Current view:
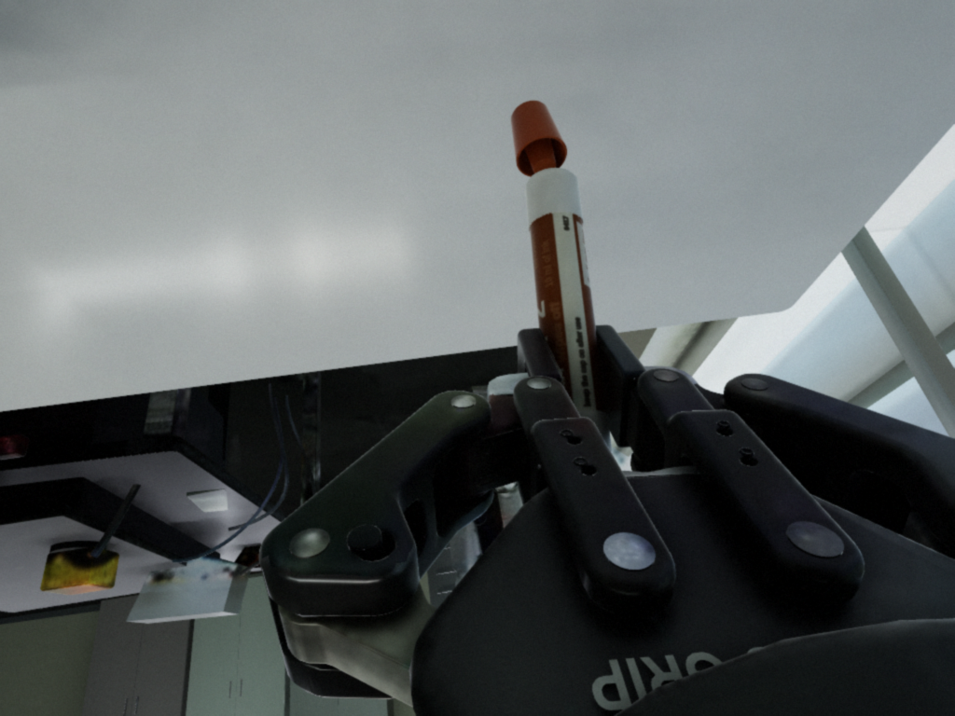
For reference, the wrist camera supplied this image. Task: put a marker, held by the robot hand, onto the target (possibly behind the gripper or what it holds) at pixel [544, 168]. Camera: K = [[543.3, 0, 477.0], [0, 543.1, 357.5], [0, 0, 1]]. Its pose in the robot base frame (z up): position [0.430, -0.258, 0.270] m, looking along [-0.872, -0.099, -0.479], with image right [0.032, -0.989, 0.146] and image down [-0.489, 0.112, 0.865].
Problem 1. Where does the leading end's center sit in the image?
(551, 183)
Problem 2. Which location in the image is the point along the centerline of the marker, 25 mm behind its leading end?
(558, 249)
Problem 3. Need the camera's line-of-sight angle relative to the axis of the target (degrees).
44
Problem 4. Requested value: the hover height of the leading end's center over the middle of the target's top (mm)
15.8
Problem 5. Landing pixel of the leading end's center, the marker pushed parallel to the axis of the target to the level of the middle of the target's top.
(541, 151)
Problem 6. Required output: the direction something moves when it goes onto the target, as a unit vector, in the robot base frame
[0.00, 0.00, -1.00]
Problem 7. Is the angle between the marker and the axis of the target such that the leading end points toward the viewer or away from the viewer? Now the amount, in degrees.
8 degrees toward
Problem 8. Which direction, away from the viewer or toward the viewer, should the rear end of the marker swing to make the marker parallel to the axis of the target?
Toward
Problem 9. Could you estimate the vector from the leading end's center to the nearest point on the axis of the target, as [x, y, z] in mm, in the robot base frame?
[-7.6, -2.2, 0.0]
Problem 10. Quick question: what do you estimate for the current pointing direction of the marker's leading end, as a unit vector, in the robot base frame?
[0.18, -0.09, -0.98]
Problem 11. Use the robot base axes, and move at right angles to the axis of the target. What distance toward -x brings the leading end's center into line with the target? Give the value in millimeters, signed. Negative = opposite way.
7.6
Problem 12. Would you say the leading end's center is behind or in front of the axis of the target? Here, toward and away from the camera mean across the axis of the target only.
In front
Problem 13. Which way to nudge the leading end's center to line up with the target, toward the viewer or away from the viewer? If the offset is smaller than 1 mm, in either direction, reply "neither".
Away
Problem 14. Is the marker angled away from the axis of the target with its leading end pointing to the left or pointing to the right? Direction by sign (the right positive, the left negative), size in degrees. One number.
8
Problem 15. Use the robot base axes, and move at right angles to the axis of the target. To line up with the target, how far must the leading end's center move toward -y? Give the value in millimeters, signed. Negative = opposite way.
2.2
